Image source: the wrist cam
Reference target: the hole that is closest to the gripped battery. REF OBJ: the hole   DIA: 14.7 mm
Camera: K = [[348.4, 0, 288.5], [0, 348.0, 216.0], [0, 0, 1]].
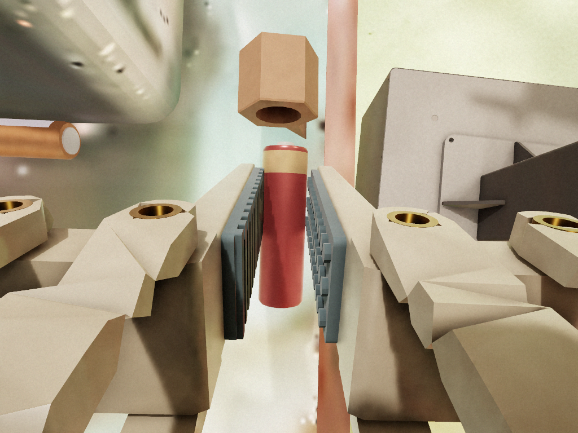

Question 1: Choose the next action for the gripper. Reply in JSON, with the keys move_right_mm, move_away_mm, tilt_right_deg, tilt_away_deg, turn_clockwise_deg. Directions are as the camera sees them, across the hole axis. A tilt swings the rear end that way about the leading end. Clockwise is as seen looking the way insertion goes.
{"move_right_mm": -2.4, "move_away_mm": 5.4, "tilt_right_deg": 1, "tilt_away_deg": -8, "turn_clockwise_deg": 0}

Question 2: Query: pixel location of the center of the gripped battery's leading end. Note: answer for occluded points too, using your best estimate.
(285, 143)

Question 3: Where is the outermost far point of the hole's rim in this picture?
(278, 123)

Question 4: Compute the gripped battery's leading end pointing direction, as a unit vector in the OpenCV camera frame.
[0.03, -1.00, -0.05]

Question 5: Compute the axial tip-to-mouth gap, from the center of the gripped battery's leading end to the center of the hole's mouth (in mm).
10.7 mm

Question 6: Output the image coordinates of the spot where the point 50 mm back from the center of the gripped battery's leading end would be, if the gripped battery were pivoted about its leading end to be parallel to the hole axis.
(282, 308)

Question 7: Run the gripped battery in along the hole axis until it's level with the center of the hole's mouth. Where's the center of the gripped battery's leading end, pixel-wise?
(286, 109)

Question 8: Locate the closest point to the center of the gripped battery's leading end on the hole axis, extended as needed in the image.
(277, 147)
